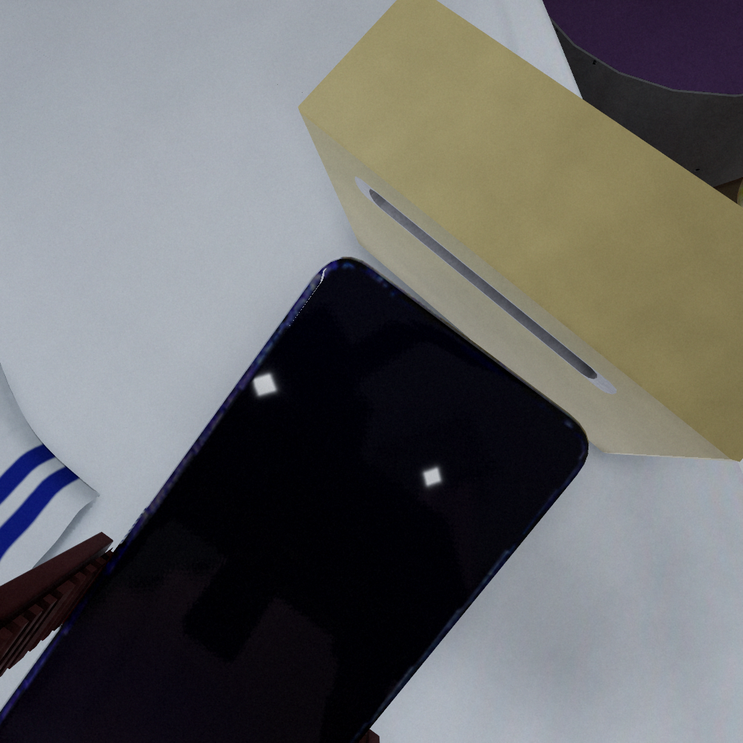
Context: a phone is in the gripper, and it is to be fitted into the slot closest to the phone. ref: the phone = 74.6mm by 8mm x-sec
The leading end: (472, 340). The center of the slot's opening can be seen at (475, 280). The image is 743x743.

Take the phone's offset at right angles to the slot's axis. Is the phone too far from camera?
No

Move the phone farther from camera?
Yes

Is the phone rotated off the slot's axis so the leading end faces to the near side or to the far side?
near side

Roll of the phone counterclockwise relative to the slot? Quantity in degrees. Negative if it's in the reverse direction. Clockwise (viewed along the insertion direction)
-13

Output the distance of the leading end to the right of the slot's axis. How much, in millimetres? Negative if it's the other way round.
9

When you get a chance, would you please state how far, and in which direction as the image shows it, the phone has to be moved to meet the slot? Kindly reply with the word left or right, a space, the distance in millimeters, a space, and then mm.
left 9 mm
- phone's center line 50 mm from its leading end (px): (340, 511)
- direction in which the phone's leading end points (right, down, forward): [0.60, -0.80, -0.09]
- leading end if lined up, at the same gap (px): (436, 322)
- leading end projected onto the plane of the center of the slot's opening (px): (516, 292)
